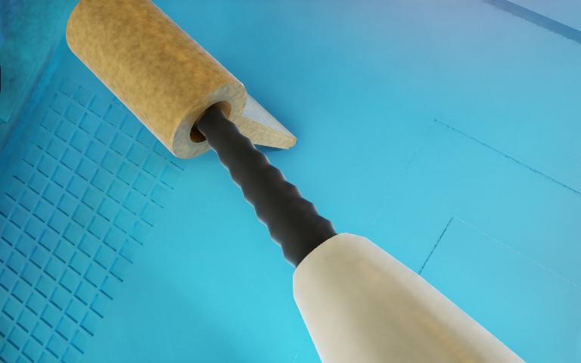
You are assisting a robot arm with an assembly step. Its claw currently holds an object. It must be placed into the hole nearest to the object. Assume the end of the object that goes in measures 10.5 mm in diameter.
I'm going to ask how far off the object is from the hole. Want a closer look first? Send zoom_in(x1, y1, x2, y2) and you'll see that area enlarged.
zoom_in(150, 50, 370, 270)
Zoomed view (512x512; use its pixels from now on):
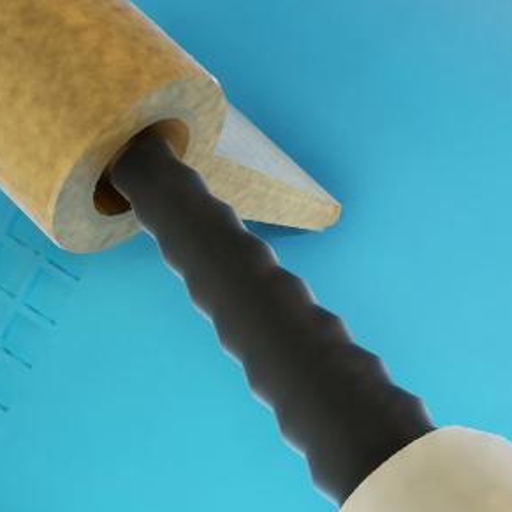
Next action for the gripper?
Swing the object's back end 6 degrees toward the top of the picture and 6 degrees to the far side, pivoting on its leading end. Shift the object 2.9 mm to the far side. Then slide it straight in.
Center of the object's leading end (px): [141, 164]
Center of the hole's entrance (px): [142, 167]
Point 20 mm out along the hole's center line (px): [290, 310]
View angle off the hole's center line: 63 degrees
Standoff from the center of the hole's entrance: 1.1 mm
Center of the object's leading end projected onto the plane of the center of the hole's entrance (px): [133, 156]
